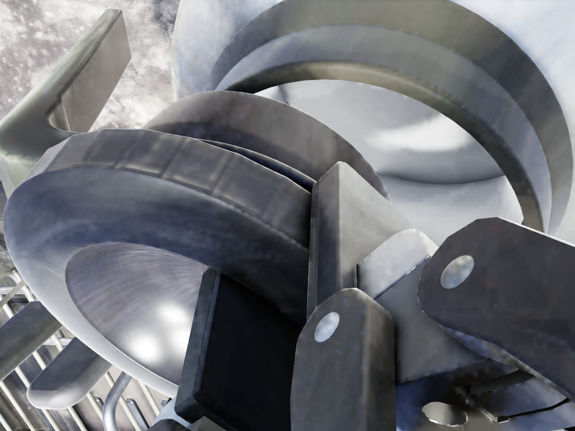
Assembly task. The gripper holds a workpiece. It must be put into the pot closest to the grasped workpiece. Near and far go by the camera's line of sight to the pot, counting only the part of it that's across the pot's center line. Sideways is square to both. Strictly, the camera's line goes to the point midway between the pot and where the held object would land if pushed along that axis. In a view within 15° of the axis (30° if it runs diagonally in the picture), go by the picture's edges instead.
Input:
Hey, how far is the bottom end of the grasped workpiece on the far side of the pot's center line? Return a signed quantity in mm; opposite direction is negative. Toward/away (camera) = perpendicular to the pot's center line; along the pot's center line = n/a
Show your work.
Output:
Leading end at (268, 195), pot at (345, 240)
Gap along the axis ≈ 9.9 mm
Pushed straight in, it lands at (281, 173)
Its miss has a component of 31.8 px nearer to the camera
Scale that way ≈ 2.99 px/mm
Offset = 31.8 / 2.99 = 10.6 mm
Final answer: -10.6

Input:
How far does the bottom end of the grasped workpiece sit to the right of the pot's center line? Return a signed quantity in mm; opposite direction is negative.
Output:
-22.6

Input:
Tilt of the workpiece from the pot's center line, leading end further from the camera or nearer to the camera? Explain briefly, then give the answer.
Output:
Leading end at (268, 195)
20 mm back along its center line: (235, 257)
If it were straight, that would be at (239, 245)
The difference has a component of 14.3 px further from the camera
At about 3.15 px/mm, that's 14.3 / 3.15 = 4.5 mm
Its back end leans asin(4.5 / 20) = 13° that way, so its leading end points nearer to the camera
Final answer: Nearer

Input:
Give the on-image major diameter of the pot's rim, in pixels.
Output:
353 px

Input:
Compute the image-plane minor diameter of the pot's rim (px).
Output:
270 px

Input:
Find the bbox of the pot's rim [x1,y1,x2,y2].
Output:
[184, 80, 528, 362]

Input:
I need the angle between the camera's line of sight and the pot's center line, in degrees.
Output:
41°

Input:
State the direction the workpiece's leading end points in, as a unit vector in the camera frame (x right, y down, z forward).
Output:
[0.34, -0.74, 0.58]

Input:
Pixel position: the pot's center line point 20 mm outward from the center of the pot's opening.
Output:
(325, 290)

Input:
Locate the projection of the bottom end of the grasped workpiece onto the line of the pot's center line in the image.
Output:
(336, 264)
